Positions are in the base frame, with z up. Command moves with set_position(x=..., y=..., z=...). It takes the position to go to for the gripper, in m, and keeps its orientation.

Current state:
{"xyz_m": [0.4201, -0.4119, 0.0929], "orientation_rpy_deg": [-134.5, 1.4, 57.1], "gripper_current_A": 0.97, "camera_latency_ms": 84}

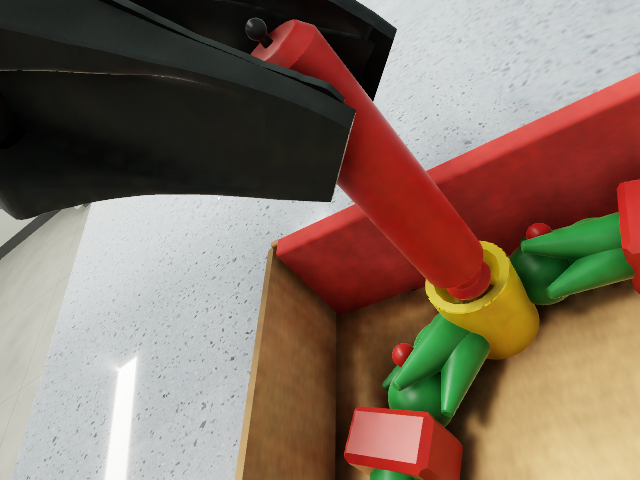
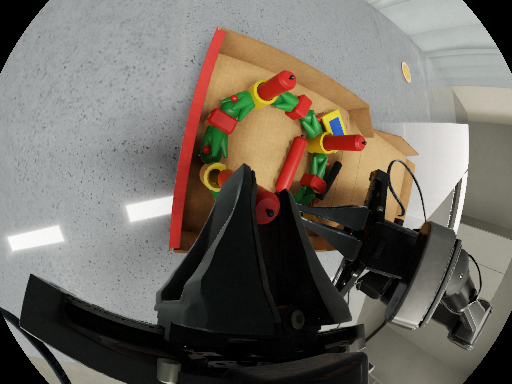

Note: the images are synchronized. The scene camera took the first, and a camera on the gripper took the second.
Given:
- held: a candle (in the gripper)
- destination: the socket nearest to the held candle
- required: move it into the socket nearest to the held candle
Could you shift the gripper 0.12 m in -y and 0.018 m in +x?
set_position(x=0.4381, y=-0.5319, z=0.0929)
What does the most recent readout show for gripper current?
0.97 A
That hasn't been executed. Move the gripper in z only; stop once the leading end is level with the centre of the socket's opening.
set_position(x=0.4201, y=-0.4119, z=0.0905)
